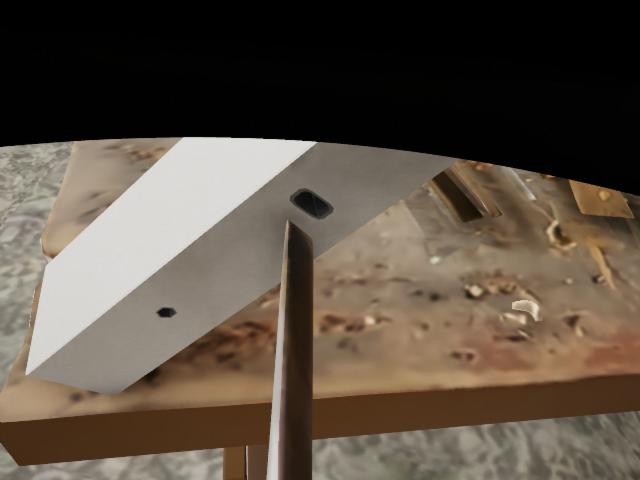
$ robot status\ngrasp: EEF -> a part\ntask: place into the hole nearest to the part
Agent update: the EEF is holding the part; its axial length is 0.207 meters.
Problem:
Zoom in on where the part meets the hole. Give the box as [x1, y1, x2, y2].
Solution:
[160, 120, 380, 340]
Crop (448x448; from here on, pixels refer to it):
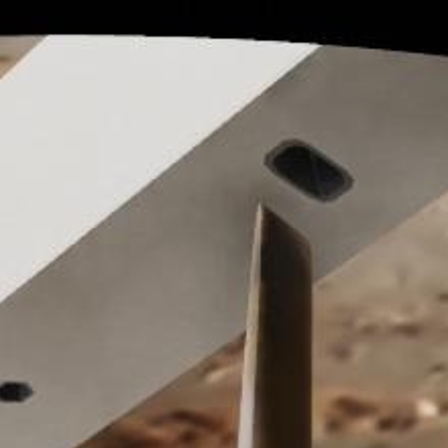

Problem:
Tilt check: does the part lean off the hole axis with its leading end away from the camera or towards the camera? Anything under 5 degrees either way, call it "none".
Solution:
none

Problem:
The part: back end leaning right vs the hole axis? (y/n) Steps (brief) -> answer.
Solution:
Leading end at [285, 223]
20 mm back along its center line: [279, 363]
If it were straight, that would be at [314, 362]
The difference has a component of 34.2 px left
At about 9.43 px/mm, that's 34.2 / 9.43 = 3.6 mm
Its back end leans asin(3.6 / 20) = 10° that way, so its leading end points right
Answer: No

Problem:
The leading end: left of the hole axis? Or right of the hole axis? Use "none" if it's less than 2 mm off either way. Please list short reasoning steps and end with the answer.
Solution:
Leading end at [285, 223], hole at [309, 171]
Gap along the axis ≈ 8.0 mm
Pushed straight in, it lands at [275, 175]
Its miss has a component of 34.6 px left
Scale that way ≈ 8.13 px/mm
Offset = 34.6 / 8.13 = 4.3 mm
Answer: Left
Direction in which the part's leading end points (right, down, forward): [0.01, -0.75, 0.66]
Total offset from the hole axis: 4.3 mm
